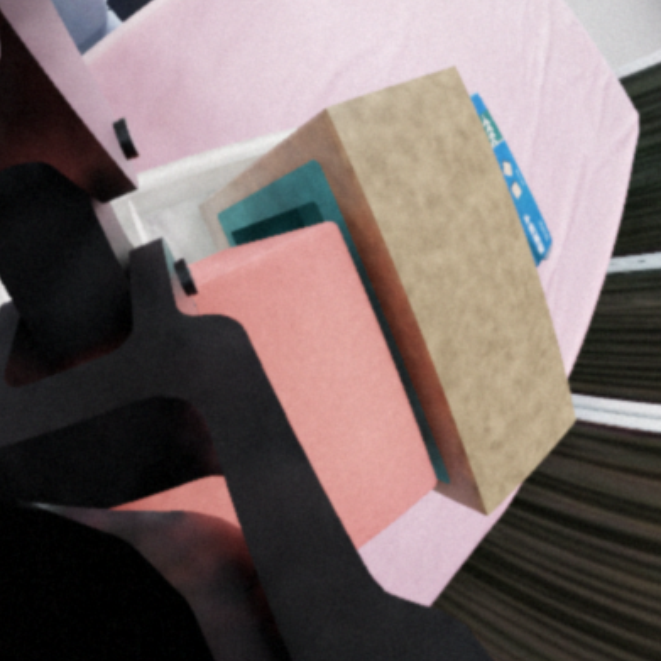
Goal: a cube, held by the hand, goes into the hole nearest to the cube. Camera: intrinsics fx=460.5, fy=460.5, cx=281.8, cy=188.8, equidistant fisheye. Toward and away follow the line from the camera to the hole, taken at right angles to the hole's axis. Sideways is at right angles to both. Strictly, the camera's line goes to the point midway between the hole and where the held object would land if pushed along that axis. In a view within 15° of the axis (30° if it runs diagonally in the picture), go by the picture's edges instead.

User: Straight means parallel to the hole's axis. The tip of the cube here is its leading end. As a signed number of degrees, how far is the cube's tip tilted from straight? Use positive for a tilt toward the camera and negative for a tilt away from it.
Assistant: -4°

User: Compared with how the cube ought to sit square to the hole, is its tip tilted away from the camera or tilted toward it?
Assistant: Away from the camera

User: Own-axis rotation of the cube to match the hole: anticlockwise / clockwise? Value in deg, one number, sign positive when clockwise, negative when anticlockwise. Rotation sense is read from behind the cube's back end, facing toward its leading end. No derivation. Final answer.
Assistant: 0

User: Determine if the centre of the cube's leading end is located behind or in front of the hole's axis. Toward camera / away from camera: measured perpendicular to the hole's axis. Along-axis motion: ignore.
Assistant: in front

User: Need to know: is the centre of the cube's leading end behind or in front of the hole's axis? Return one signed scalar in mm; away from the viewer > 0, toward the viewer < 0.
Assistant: -10.9

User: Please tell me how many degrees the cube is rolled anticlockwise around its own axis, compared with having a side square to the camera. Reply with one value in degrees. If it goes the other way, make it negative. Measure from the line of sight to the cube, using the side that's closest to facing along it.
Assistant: -20

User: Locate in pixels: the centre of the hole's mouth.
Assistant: (310, 328)

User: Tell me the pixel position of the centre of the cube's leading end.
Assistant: (317, 351)

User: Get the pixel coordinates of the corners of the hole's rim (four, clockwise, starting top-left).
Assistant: (230, 232), (315, 200), (423, 454), (306, 398)

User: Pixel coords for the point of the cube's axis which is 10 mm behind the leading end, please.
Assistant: (288, 368)

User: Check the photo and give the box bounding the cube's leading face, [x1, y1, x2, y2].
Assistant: [227, 217, 442, 482]

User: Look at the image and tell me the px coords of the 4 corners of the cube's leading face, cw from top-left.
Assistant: (227, 248), (338, 217), (442, 482), (305, 421)

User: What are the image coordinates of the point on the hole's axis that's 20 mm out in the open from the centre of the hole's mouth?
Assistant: (253, 359)

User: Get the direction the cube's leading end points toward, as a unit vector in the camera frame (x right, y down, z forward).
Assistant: [0.82, -0.33, 0.47]

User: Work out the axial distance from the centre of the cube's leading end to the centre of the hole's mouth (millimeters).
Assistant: 5.5

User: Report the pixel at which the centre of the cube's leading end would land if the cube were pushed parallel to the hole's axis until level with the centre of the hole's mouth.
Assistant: (333, 341)
